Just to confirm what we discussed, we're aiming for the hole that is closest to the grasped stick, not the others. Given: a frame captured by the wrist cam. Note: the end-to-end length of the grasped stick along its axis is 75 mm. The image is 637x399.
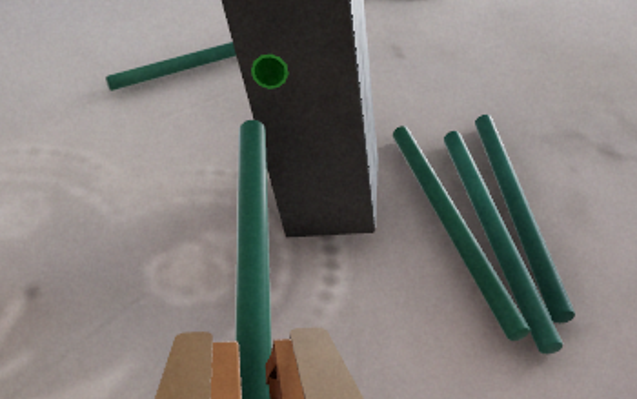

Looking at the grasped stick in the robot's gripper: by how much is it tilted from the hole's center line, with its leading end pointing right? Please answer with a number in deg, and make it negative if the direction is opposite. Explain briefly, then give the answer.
Leading end at (251, 129)
50 mm back along its center line: (253, 361)
If it were straight, that would be at (191, 351)
The difference has a component of 62.1 px right
At about 7.45 px/mm, that's 62.1 / 7.45 = 8.3 mm
Its back end leans asin(8.3 / 50) = 10° that way, so its leading end points left
So: -10
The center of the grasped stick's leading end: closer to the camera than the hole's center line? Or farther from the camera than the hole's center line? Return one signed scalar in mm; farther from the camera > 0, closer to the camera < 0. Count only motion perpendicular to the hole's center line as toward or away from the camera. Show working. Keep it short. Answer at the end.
Leading end at (251, 129), hole at (269, 71)
Gap along the axis ≈ 13.3 mm
Pushed straight in, it lands at (262, 90)
Its miss has a component of 20.3 px farther from the camera
Scale that way ≈ 4.48 px/mm
Offset = 20.3 / 4.48 = 4.5 mm
So: 4.5
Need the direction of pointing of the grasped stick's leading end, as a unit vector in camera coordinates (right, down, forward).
[0.01, -0.79, 0.62]
